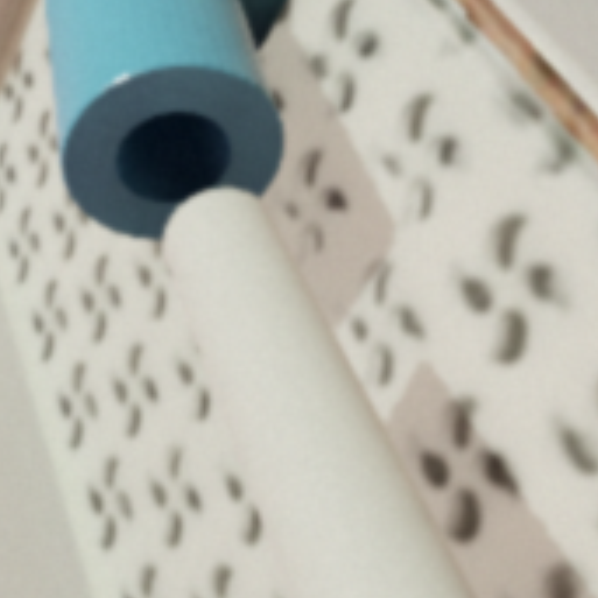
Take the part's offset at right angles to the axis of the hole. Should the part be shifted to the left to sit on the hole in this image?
Yes

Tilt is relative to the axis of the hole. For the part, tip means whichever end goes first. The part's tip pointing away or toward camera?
away

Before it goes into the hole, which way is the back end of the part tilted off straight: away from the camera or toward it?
The back end is tilted 9° toward the camera.

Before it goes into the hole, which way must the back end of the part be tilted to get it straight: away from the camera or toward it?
The back end must be tilted 9° away from the camera.

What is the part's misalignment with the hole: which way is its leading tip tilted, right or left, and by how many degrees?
Left, 6 degrees

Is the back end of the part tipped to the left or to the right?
right
